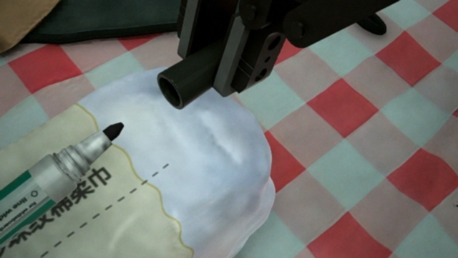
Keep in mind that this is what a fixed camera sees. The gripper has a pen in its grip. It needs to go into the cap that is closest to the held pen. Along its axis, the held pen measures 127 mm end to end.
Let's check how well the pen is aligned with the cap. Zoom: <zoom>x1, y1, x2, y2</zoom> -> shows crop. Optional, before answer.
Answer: <zoom>50, 50, 220, 220</zoom>
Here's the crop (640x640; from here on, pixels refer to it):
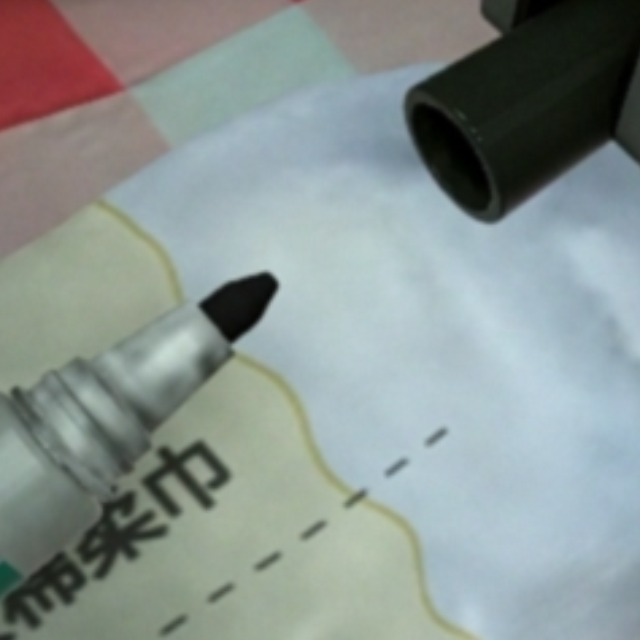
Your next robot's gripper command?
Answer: Tilt the pen's back end 5 deg toward the top of the picture and 10 deg to the near side, pivoting on its leading end. Then slide it straight in.
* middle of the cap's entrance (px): (451, 157)
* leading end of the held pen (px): (274, 277)
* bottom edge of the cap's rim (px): (485, 209)
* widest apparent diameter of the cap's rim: 125 px
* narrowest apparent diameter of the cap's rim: 45 px
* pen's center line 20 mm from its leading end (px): (108, 407)
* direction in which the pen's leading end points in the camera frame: [0.74, -0.63, 0.24]
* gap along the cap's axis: 22 mm
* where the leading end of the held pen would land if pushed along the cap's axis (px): (449, 164)
